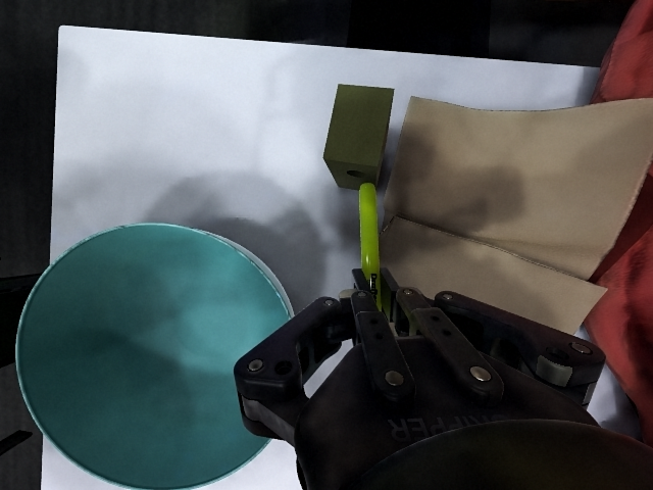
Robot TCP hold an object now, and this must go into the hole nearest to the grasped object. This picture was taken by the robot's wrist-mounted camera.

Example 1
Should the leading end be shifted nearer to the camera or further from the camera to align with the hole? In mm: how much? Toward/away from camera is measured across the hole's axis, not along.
Can't tell exactly from this view: somewhere between 11 mm nearer and 1 mm nearer. A closer look or another angle would help.
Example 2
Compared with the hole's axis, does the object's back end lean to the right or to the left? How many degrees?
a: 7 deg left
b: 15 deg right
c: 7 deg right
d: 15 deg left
b
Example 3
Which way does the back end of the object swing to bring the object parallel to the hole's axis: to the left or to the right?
Left
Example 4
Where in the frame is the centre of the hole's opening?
[356, 174]
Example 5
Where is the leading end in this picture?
[367, 183]
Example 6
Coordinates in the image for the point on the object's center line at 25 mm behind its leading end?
[368, 220]
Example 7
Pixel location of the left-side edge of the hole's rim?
[346, 172]
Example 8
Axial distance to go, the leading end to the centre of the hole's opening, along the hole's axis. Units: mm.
4 mm
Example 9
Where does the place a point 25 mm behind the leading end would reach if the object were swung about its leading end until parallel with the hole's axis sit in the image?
[359, 219]
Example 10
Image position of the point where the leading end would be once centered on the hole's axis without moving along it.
[355, 179]
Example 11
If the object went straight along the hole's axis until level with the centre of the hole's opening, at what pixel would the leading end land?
[368, 178]
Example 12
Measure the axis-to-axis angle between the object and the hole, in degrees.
15
